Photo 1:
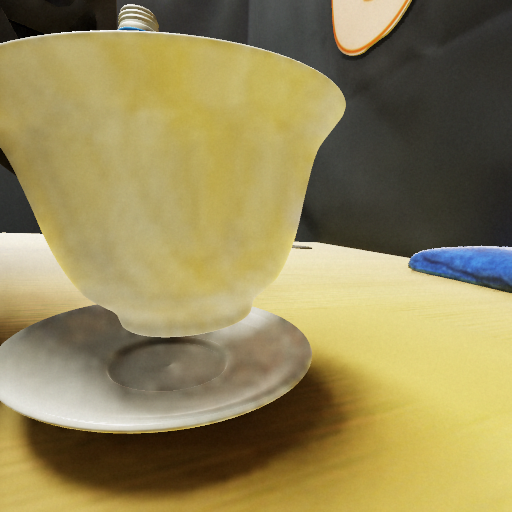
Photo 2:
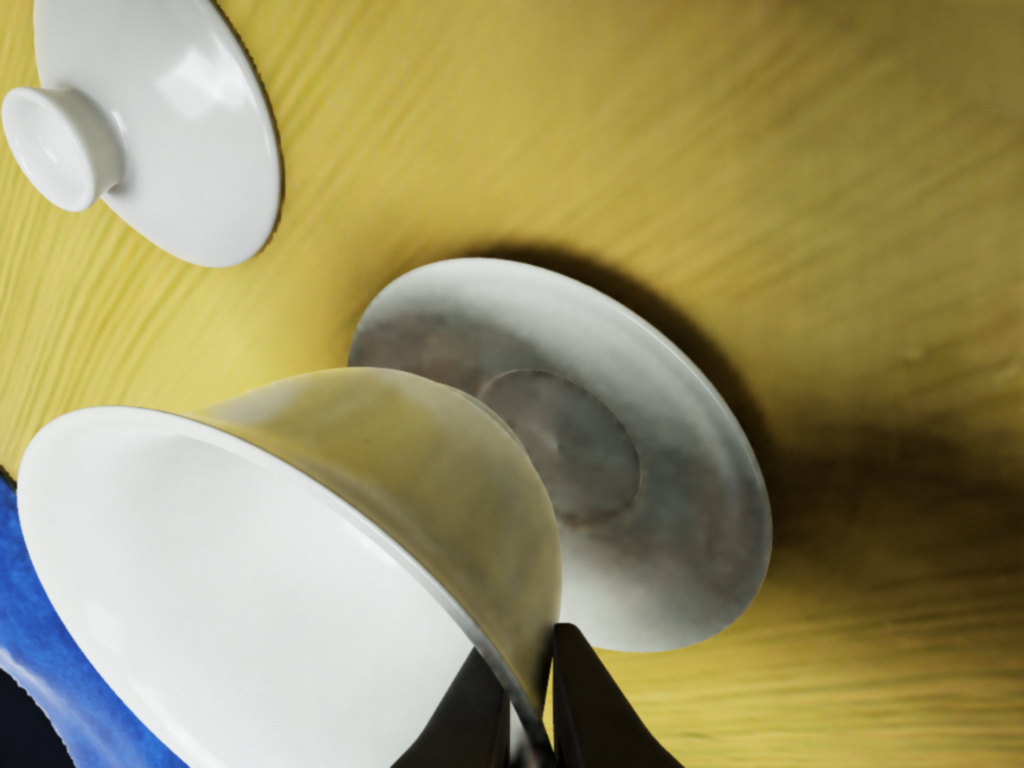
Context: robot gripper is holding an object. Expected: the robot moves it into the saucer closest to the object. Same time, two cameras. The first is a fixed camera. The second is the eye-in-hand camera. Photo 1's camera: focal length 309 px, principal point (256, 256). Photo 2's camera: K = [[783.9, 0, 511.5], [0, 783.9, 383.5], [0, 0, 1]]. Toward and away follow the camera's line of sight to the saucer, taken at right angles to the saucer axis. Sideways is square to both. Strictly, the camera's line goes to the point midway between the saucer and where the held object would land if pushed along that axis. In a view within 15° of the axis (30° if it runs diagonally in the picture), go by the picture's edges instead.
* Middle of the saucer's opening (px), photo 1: (171, 333)
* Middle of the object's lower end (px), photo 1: (188, 312)
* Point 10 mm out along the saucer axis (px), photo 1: (172, 304)
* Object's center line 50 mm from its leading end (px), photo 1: (175, 133)
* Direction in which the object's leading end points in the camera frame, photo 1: [0.04, 0.99, 0.14]
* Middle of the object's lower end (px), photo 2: (448, 464)
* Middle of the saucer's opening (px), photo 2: (529, 478)
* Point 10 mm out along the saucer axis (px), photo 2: (503, 510)
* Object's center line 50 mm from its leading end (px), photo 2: (271, 673)
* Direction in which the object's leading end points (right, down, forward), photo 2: [0.42, -0.50, 0.76]
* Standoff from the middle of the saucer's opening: 10.9 mm
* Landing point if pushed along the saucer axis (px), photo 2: (479, 431)
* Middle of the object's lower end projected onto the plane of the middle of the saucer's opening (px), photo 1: (187, 348)
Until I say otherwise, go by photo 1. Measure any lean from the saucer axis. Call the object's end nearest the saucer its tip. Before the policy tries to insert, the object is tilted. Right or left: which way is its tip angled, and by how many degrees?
Right, 6.0 degrees
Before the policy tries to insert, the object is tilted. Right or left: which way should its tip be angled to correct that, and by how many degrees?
Left, 6.0 degrees
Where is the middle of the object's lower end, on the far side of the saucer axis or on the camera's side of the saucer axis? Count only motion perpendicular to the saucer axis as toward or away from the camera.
Camera's side
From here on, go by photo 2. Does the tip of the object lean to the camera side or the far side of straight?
It leans to the far side, by 5.4°.
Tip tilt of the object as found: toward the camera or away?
As found, the tip is tilted 5.4° away from the camera.
